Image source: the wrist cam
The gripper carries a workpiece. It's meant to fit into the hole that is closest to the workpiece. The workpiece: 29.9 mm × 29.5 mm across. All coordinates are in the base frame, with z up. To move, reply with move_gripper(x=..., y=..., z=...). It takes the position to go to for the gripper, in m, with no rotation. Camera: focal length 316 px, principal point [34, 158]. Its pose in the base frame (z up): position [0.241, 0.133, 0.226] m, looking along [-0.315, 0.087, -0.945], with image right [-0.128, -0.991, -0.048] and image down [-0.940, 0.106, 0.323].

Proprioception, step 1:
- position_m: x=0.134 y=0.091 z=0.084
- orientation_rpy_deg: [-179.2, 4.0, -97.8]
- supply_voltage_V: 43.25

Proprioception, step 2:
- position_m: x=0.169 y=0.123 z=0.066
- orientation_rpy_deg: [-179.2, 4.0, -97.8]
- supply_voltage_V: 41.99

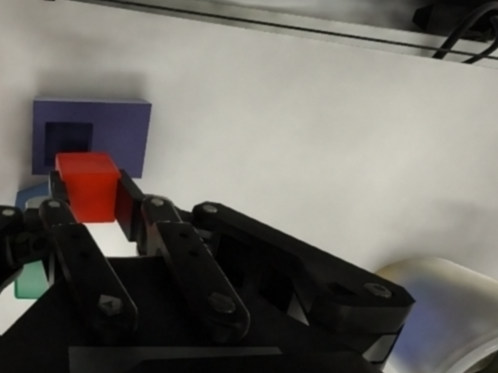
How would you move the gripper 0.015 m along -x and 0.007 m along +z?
move_gripper(x=0.154, y=0.123, z=0.073)
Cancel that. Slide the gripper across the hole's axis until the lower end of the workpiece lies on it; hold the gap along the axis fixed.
move_gripper(x=0.180, y=0.128, z=0.066)
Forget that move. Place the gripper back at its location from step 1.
move_gripper(x=0.134, y=0.091, z=0.084)
